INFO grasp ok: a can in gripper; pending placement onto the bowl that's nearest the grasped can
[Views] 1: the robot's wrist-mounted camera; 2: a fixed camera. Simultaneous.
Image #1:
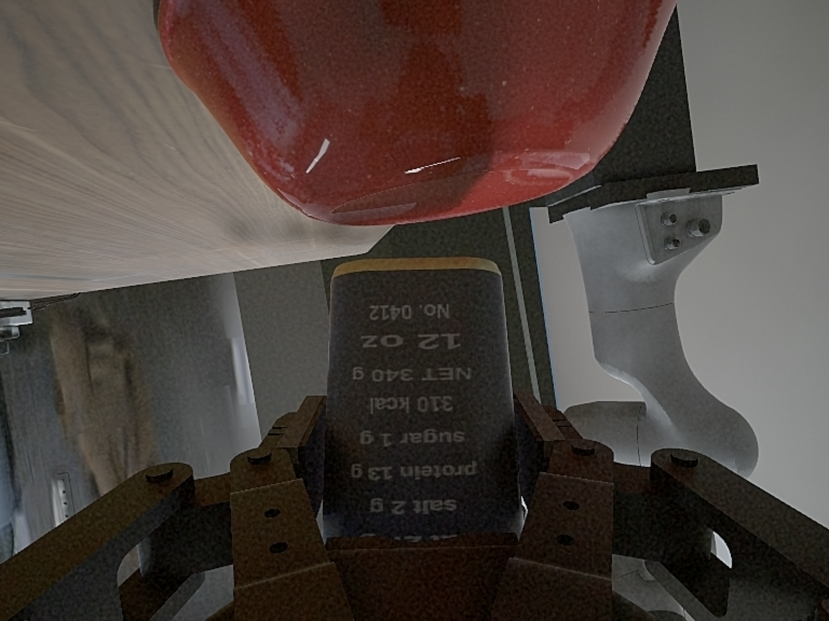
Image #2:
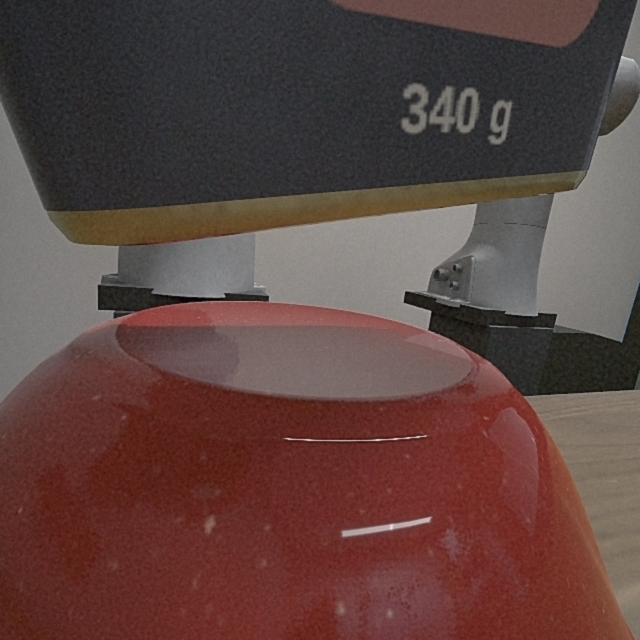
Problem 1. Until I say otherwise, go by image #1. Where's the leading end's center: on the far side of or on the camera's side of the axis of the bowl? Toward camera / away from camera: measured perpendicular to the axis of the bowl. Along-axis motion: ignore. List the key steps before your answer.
Image #1: leading end at (415, 296), bowl at (446, 202)
Image #2: leading end at (349, 203), bowl at (302, 329)
Let g be the gap along the axis, d the offset away from image #1's camera, and s the offset to the right in image #1
s ≈ -15.6 mm
In image #1 it looks 29.6 mm out along the axis: 0.99 g + 0.14 d + 0.01 s = 29.6
In image #2 it looks 6.6 mm across the axis (right is positive): 0.86 d - 0.52 s = 6.6
Solving: g = 30.3 mm, d = -1.8 mm
Answer: Camera's side

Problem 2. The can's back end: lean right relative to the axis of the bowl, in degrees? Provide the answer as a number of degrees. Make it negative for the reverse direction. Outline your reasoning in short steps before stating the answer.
Leading end at (415, 296)
50 mm back along its center line: (419, 446)
If it were straight, that would be at (436, 437)
The difference has a component of 16.2 px left
At about 2.96 px/mm, that's 16.2 / 2.96 = 5.5 mm
Its back end leans asin(5.5 / 50) = 6° that way, so its leading end points right
Answer: -6

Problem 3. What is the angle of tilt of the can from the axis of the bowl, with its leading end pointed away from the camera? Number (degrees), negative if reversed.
15
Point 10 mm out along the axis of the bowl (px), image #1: (451, 231)
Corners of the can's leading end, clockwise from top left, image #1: (327, 257), (505, 253), (466, 319), (361, 321)
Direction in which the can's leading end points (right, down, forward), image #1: [-0.02, -0.98, 0.20]
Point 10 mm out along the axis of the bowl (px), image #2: (306, 291)
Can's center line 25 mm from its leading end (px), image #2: (347, 48)
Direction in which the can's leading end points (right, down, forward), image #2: [0.05, 0.91, 0.41]
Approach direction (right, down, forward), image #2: [-0.11, 0.98, 0.19]
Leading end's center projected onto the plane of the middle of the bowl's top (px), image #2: (331, 347)
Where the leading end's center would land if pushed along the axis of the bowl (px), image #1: (401, 208)

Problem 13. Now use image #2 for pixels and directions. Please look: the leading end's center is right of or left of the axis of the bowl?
Right

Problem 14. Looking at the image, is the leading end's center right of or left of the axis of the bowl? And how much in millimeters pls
Right, 7.2 mm
